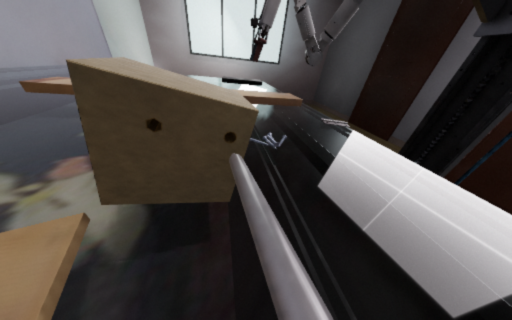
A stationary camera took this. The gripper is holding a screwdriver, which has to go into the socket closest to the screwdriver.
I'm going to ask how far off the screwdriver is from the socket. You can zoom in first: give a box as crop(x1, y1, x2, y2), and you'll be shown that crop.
crop(120, 80, 280, 240)
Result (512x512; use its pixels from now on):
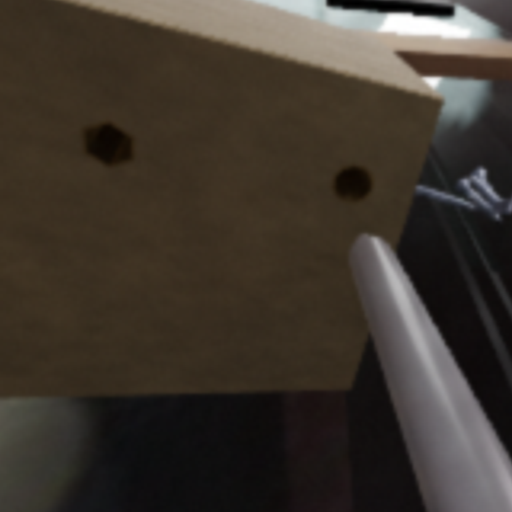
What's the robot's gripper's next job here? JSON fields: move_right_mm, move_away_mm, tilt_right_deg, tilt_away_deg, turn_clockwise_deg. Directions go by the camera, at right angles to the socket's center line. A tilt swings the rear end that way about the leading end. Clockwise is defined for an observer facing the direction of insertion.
{"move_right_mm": 1.7, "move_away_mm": 4.1, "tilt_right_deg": -1, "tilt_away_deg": 13, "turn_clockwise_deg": 0}
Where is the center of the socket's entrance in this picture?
[353, 184]
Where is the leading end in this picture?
[363, 240]
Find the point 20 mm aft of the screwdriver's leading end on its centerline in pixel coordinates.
[394, 312]
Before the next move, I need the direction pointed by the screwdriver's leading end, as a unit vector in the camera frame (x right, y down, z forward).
[-0.27, -0.35, 0.89]
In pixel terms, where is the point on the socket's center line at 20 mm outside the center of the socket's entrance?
[379, 246]
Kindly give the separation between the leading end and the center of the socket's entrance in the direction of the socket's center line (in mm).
23.4
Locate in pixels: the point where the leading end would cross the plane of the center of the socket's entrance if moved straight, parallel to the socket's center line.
[335, 167]
